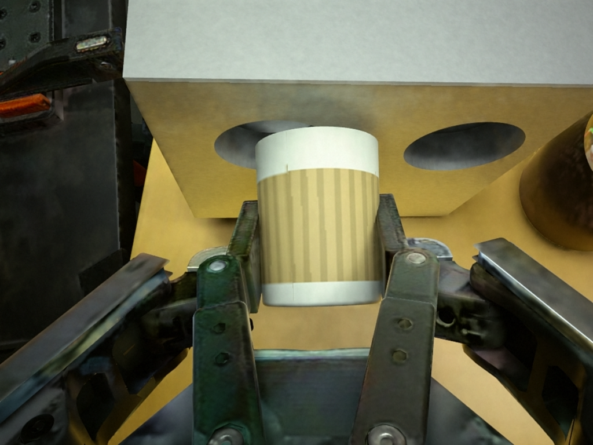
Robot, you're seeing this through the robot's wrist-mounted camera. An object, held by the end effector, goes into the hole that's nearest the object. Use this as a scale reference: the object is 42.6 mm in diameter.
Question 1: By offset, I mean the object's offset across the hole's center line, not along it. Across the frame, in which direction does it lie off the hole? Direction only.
right
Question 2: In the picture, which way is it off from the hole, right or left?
right
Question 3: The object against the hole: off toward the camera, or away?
toward the camera
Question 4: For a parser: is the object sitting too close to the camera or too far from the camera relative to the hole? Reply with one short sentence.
It is too close to the camera.
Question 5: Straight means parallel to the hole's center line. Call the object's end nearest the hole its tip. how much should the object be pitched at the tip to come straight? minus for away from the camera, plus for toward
-7°
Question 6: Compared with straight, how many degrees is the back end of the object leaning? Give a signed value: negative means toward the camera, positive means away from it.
+7°
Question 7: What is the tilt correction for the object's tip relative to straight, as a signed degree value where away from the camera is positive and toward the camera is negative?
+7°
